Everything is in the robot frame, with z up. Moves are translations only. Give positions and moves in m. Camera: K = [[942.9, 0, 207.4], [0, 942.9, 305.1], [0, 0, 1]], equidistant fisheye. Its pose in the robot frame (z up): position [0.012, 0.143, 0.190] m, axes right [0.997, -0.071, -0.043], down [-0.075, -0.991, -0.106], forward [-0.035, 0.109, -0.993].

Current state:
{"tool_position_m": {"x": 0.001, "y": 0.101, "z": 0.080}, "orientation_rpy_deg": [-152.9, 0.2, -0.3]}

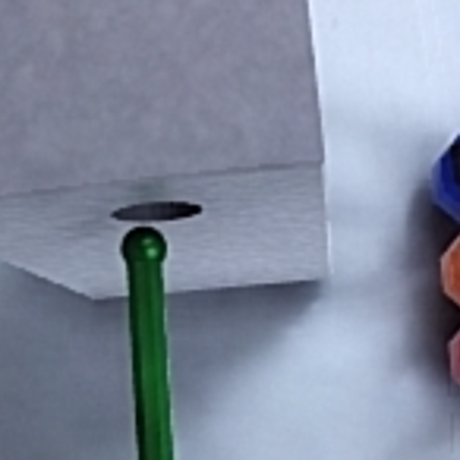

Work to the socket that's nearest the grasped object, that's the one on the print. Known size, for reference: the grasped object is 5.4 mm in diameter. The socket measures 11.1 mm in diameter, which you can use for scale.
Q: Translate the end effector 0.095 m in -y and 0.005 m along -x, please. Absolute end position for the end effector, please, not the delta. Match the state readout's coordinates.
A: {"x": -0.004, "y": 0.006, "z": 0.080}
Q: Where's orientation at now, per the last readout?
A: [-152.9, 0.2, -0.3]
